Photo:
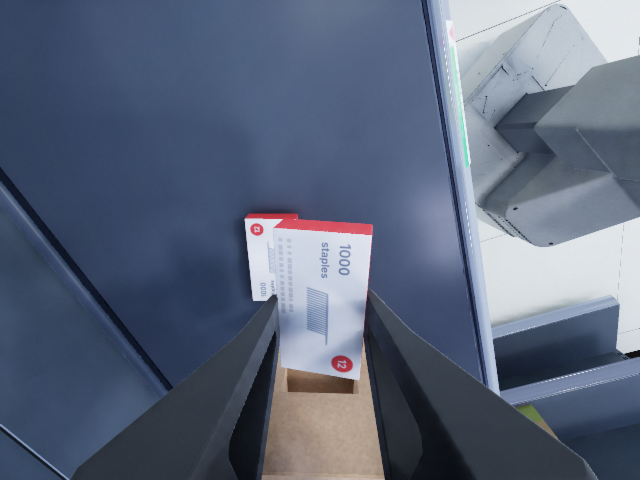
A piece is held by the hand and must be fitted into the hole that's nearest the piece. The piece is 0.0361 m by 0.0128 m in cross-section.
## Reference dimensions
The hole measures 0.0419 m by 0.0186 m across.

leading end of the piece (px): (321, 362)
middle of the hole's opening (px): (320, 378)
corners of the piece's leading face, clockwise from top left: (288, 347), (361, 358), (359, 381), (280, 367)
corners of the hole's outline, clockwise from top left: (286, 364), (355, 366), (358, 394), (281, 391)
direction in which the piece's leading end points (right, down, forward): [-0.01, 0.93, 0.36]
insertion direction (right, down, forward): [-0.02, 0.93, 0.36]
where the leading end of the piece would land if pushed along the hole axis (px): (320, 407)
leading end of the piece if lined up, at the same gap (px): (321, 336)

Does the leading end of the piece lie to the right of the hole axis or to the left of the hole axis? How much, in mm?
0 mm

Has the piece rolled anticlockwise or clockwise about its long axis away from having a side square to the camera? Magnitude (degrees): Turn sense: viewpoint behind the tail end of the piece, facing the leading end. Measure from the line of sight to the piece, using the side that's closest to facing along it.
clockwise, 10°

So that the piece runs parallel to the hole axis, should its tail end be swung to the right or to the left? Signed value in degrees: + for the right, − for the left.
0

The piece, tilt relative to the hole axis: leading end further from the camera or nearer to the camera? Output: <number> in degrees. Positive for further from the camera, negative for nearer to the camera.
-1

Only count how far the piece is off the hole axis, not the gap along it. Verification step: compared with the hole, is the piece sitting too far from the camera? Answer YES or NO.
NO

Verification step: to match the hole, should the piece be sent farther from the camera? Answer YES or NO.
YES

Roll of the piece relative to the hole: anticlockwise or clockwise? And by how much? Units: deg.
clockwise, 10°

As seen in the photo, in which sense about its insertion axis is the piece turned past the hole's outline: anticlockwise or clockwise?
clockwise

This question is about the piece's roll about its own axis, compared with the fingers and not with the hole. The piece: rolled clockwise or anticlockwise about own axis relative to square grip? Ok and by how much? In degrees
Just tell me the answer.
clockwise, 11°
